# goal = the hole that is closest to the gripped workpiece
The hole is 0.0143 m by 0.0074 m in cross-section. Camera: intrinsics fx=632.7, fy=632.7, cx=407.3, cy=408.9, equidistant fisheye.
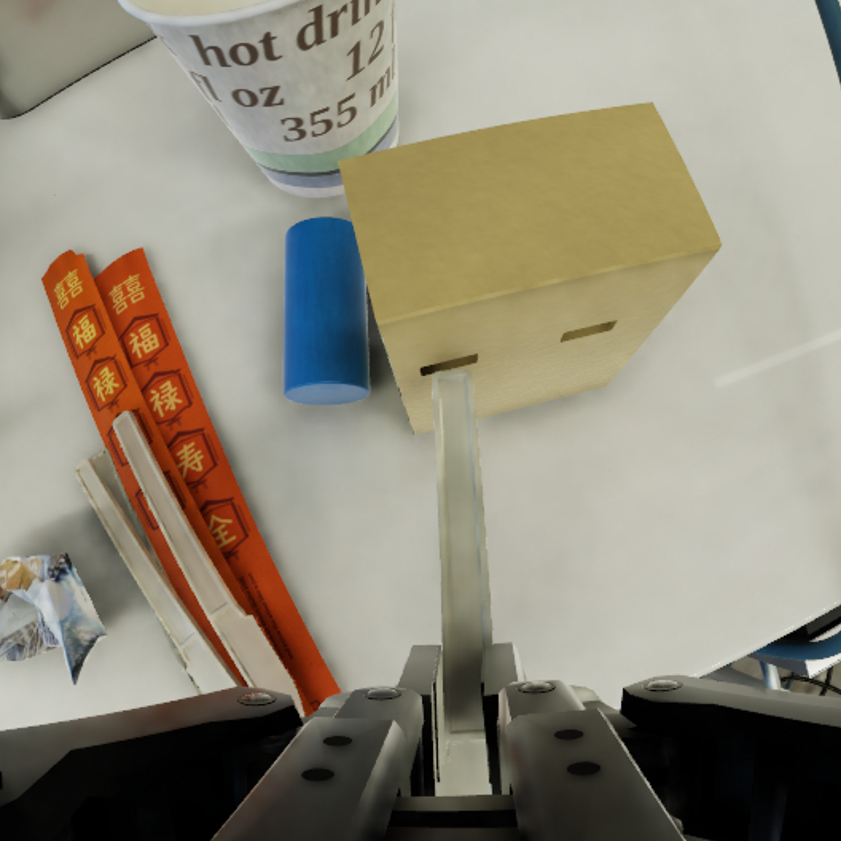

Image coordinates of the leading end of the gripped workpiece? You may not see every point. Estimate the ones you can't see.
(451, 371)

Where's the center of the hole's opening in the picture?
(449, 365)

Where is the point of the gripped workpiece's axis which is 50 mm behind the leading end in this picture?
(465, 592)

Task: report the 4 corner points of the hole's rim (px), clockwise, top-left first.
(419, 367), (478, 353), (477, 362), (420, 376)

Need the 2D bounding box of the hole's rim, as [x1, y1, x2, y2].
[419, 353, 478, 376]

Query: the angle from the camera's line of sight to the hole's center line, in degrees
73.3 degrees

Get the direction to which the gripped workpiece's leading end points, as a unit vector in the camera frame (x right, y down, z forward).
[-0.05, -0.97, 0.23]

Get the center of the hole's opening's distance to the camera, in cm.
15.2 cm

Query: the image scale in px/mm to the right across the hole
4.2

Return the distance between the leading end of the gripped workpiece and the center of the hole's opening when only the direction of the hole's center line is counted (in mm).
3.1 mm

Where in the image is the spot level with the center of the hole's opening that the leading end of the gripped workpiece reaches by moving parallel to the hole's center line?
(448, 359)

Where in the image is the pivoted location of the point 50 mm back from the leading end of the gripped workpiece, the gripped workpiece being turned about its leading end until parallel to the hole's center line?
(507, 585)

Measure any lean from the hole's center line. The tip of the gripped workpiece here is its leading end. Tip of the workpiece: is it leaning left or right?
Right.

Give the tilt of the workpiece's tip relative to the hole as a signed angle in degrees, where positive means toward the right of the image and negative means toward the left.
+10.6°

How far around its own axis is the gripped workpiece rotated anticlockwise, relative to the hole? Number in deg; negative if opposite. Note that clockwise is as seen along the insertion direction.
+1.3

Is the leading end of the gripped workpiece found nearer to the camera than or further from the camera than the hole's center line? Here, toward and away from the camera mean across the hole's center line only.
Nearer

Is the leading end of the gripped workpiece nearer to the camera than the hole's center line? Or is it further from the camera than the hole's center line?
Nearer
